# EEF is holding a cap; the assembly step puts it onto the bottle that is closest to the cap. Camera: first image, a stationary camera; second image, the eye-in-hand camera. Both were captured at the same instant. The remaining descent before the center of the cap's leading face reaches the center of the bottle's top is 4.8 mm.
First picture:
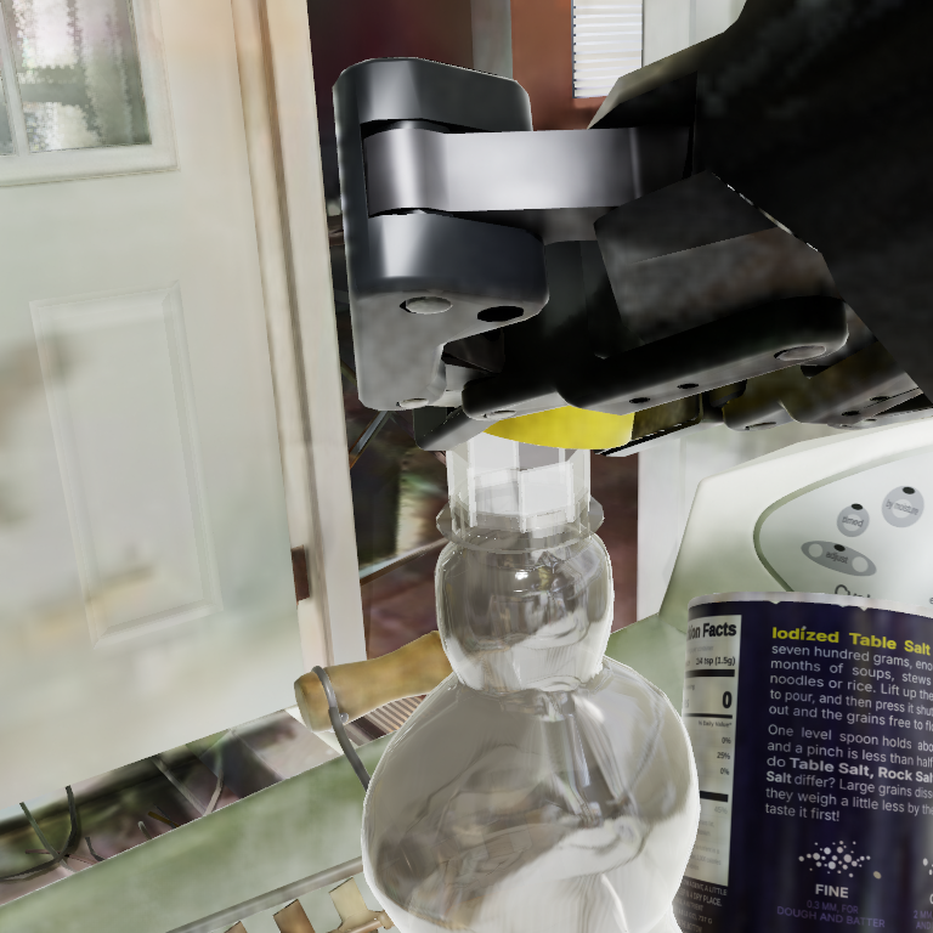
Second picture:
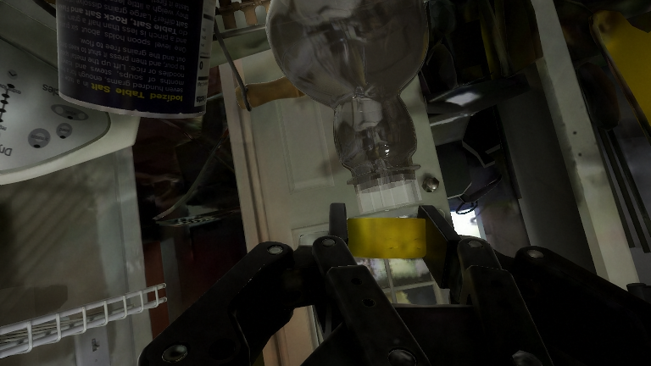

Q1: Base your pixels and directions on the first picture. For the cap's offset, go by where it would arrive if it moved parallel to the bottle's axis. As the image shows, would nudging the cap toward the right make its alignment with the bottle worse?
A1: Yes
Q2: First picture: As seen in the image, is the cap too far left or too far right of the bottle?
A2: Too far right
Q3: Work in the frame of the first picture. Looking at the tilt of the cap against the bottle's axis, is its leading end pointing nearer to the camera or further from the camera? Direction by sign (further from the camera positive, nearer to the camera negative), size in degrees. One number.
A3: -6
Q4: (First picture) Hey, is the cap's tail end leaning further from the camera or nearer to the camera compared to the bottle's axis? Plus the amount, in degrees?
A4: Further, 6°
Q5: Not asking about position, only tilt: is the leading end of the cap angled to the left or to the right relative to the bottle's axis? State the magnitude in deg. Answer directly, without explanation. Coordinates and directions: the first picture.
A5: Left, 9°
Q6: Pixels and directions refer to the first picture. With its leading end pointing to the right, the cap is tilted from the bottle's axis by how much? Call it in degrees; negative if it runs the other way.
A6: -9
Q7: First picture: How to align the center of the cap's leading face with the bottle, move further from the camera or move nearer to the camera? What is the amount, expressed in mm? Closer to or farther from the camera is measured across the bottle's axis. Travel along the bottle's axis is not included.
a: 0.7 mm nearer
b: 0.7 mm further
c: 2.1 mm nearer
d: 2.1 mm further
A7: d
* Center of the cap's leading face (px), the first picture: (544, 427)
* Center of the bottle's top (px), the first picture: (517, 446)
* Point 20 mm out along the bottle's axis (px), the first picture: (514, 351)
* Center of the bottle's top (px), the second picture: (390, 207)
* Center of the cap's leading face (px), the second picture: (385, 218)
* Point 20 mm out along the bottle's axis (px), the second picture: (399, 251)
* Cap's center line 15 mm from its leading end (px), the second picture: (386, 253)
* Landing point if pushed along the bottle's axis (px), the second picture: (383, 208)
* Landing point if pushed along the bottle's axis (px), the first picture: (544, 449)
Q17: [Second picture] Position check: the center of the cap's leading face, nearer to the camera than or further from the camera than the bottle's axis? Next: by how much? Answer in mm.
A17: Nearer, 5.0 mm
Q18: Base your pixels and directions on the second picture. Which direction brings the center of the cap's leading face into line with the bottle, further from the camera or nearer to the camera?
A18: Further
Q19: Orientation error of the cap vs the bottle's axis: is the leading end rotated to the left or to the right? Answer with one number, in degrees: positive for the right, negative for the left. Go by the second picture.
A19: 11
